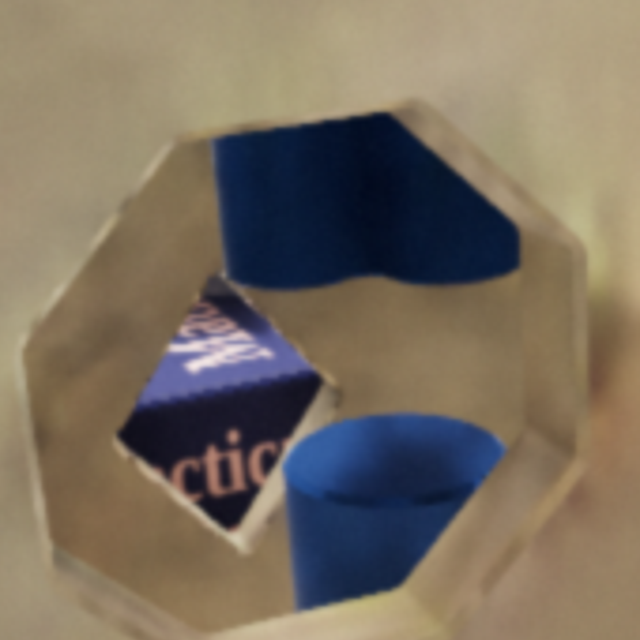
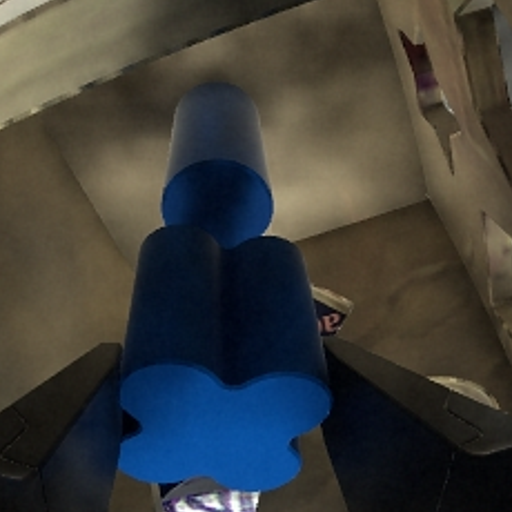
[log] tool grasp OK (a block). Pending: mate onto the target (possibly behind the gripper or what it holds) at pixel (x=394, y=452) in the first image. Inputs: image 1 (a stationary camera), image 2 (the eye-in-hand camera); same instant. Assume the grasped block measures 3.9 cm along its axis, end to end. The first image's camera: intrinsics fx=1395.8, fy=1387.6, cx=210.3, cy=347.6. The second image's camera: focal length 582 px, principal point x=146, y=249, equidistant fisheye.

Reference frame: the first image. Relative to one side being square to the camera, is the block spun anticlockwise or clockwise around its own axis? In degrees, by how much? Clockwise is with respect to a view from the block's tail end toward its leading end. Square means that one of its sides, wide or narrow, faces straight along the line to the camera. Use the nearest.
Clockwise, 8°
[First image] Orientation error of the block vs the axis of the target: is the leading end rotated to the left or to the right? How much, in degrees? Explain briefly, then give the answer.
Leading end at x=383, y=245
10 mm back along its center line: x=378, y=168
If it were straight, that would be at x=379, y=168
The difference has a component of 1.2 px to the left
At about 8.11 px/mm, that's 1.2 / 8.11 = 0.1 mm
Its tail end leans asin(0.1 / 10) = 1° that way, so its leading end points to the right
Answer: Right, 1°
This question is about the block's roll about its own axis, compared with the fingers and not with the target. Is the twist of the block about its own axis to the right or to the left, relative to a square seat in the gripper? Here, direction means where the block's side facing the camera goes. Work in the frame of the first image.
Left
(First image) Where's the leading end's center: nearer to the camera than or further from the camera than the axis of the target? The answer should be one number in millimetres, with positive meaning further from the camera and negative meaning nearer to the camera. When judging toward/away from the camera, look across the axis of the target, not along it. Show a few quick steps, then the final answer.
The first image: leading end at x=383, y=245, target at x=394, y=452
The second image: leading end at x=215, y=295, target at x=217, y=211
Let g be the gap along the axis, d the offset away from the first image's camera, and s the offset to the right in the first image
s ≈ 0.2 mm
In the first image it looks 26.3 mm out along the axis: 0.92 g + 0.4 d = 26.3
In the second image it looks 19.0 mm out along the axis: 0.54 g + 0.84 d - 0.02 s = 19.0
Solving: g = 26.0 mm, d = 5.9 mm
Answer: 5.9
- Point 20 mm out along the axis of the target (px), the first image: x=385, y=304
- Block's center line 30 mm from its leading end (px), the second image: x=216, y=397
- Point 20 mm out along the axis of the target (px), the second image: x=217, y=258
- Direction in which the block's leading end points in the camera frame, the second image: [0.09, -0.58, 0.81]
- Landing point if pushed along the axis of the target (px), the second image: x=216, y=230
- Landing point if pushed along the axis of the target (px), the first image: x=394, y=434
